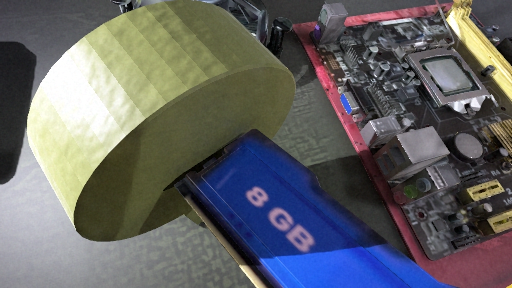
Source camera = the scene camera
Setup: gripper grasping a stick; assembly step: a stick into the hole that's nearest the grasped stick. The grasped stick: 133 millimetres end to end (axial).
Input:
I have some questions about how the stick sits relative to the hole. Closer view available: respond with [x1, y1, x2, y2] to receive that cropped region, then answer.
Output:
[150, 38, 400, 288]
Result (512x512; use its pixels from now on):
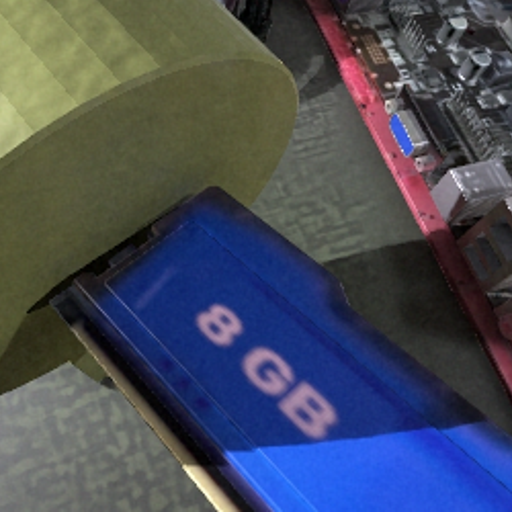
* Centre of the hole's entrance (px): (114, 255)
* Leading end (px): (135, 244)
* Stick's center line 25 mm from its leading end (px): (238, 343)
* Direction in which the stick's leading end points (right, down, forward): [-0.65, -0.53, 0.54]
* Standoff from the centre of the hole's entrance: 2.5 mm
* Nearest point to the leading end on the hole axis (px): (123, 266)
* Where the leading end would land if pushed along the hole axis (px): (126, 233)
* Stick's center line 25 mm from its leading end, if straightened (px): (233, 365)
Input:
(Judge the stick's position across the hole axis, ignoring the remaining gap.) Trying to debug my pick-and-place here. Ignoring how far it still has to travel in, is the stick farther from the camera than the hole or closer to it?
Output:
Closer
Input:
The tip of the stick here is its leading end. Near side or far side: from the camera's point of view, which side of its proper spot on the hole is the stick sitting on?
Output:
Near side
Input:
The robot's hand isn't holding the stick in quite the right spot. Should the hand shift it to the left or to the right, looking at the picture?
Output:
It should shift it to the left.
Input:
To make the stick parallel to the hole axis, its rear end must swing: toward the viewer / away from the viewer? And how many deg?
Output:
17° away
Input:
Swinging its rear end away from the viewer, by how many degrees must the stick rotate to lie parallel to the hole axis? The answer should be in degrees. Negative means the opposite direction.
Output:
17
